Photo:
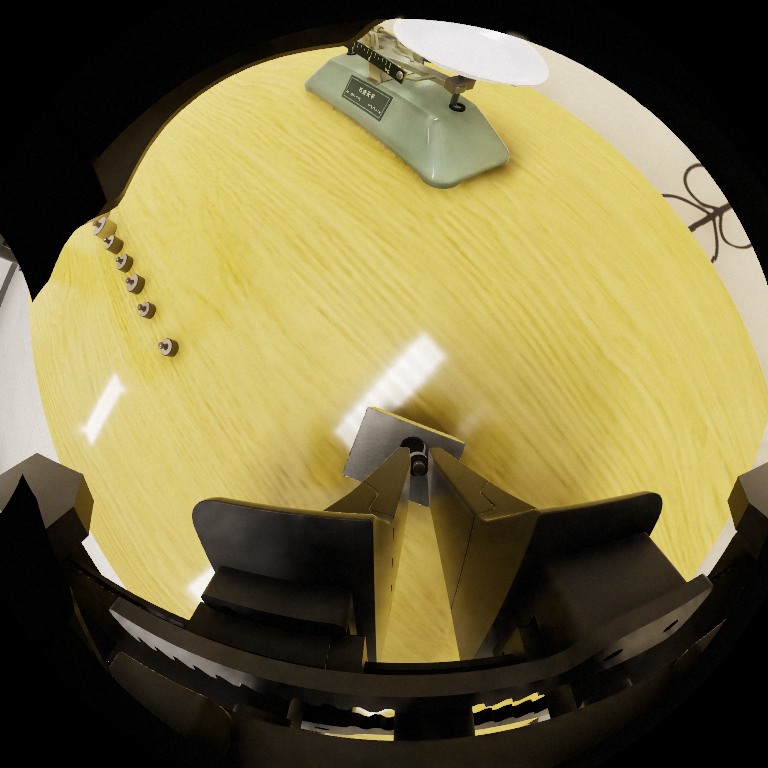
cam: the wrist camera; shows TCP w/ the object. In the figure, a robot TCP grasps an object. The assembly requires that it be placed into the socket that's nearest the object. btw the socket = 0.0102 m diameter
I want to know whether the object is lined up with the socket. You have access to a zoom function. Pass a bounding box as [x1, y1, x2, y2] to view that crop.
[370, 410, 470, 510]
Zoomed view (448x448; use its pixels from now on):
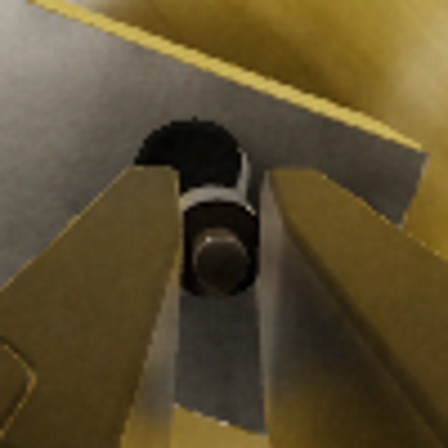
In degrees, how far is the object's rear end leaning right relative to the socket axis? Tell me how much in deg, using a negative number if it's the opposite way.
1
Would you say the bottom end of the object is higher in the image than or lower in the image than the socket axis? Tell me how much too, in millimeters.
lower, 5 mm
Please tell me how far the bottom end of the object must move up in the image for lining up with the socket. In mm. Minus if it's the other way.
5
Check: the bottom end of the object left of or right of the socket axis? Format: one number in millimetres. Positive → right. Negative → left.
2
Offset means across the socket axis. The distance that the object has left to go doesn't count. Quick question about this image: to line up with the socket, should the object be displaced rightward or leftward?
It should be displaced leftward.
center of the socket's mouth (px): [190, 175]
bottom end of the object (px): [210, 233]
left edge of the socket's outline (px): [132, 175]
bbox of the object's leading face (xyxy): [161, 185, 259, 280]
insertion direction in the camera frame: [0.06, 0.08, 1.00]
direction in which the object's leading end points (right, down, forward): [0.04, 0.06, 1.00]
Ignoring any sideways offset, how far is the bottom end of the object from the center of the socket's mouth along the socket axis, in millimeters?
Can't tell exactly from nearly end-on: probably 0 to 9 mm. A look from the side would settle it.
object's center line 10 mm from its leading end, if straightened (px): [216, 255]
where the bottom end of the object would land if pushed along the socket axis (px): [210, 231]
